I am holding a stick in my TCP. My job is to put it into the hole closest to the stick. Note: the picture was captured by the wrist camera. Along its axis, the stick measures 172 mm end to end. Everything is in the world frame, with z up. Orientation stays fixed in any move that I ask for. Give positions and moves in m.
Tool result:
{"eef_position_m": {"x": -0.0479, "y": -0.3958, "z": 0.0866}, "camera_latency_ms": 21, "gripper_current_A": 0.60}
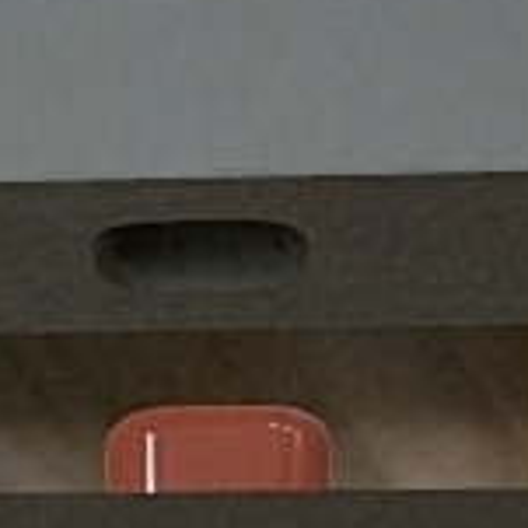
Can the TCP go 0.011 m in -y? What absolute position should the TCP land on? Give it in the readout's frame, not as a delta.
{"x": -0.0479, "y": -0.4068, "z": 0.0866}
